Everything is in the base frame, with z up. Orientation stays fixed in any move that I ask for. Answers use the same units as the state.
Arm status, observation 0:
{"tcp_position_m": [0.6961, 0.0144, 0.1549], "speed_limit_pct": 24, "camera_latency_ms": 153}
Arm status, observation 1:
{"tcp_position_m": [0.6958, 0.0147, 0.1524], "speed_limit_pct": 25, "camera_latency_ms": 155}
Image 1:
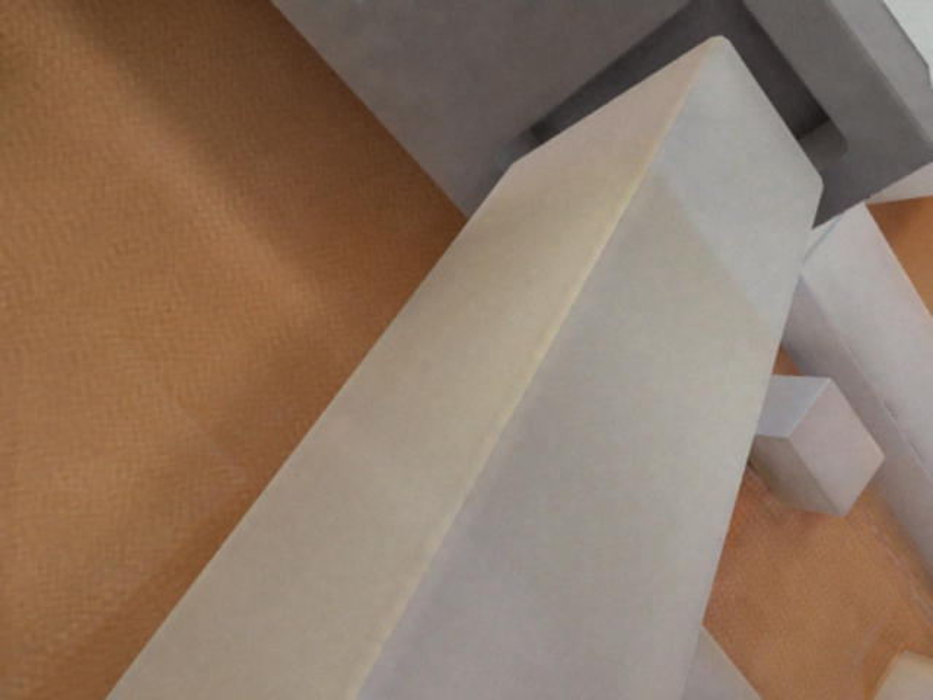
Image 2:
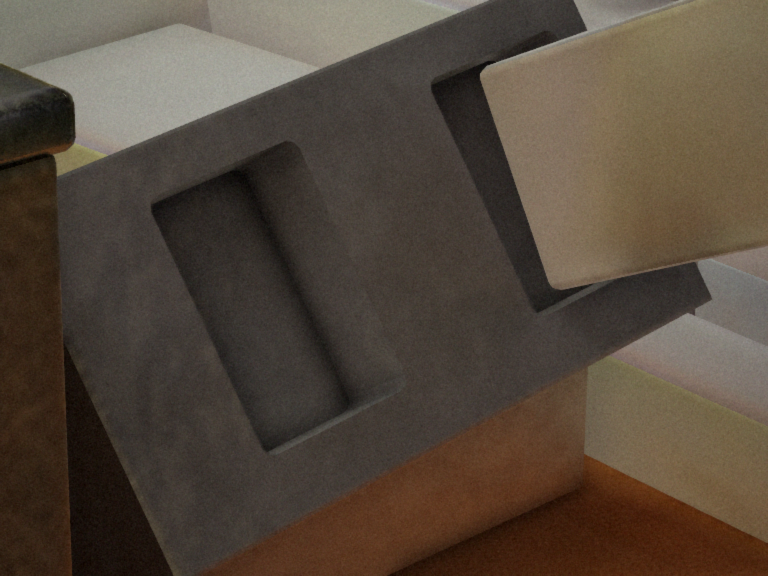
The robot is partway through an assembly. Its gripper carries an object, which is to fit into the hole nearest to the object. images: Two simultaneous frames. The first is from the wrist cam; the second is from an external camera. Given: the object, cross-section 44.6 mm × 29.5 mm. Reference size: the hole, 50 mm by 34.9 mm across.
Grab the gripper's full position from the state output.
[0.6958, 0.0147, 0.1524]

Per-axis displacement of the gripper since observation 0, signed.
[-0.0003, 0.0003, -0.0025]

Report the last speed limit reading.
25%

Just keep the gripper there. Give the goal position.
[0.6958, 0.0147, 0.1524]
